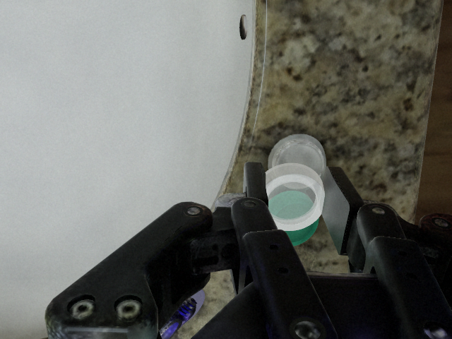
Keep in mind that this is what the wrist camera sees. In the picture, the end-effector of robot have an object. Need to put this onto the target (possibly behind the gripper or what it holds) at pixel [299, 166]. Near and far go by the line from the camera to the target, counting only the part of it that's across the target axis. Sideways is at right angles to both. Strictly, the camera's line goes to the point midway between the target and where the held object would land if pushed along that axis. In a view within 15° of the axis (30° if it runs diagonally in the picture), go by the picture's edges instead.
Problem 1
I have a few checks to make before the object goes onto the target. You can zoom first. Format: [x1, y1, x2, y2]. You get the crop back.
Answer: [200, 110, 350, 260]
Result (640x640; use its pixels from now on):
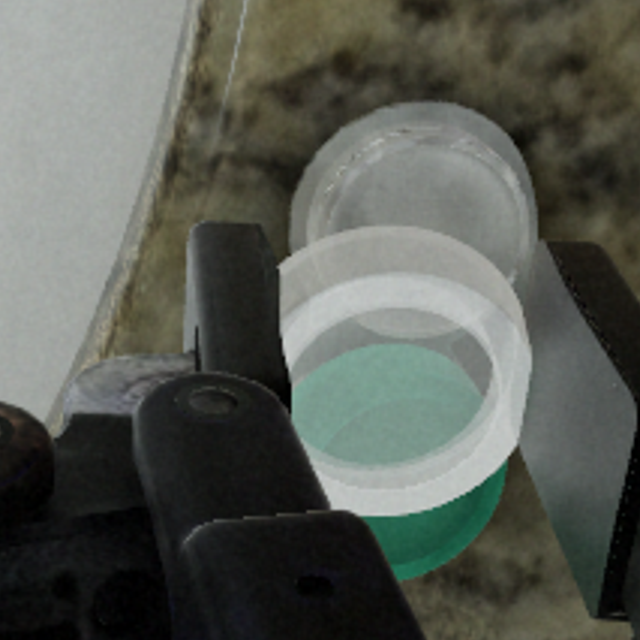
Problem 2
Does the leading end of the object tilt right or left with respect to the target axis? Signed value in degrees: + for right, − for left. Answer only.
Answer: 7
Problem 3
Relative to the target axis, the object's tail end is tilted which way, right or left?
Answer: Left
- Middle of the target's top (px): [424, 240]
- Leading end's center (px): [378, 356]
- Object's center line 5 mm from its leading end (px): [384, 381]
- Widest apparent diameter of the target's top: 220 px
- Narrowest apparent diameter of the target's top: 194 px
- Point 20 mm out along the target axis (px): [469, 306]
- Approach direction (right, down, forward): [-0.08, -0.38, 0.92]
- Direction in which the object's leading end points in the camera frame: [0.01, -0.46, 0.89]
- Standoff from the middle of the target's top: 28.7 mm
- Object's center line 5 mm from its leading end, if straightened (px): [389, 377]
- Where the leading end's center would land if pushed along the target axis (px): [324, 254]
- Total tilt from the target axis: 7°
